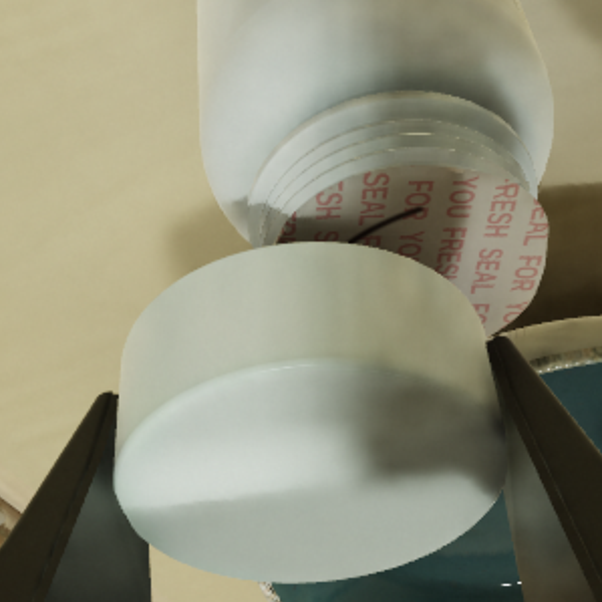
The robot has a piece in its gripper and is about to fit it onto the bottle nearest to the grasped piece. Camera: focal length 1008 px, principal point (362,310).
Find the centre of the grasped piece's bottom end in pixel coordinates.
(306,371)

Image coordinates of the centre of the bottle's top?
(408,280)

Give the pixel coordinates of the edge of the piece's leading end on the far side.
(328,470)

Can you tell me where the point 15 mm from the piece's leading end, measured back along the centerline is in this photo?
(314,475)

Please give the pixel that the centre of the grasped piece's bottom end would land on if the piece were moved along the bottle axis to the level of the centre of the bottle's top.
(300,313)

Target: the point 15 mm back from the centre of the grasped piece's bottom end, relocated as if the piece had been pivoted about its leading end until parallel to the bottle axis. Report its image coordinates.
(317,476)

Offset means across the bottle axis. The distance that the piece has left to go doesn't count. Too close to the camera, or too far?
Too far.

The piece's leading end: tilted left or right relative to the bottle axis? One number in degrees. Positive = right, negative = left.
1

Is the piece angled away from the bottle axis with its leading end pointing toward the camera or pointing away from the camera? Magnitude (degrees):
away, 2 deg
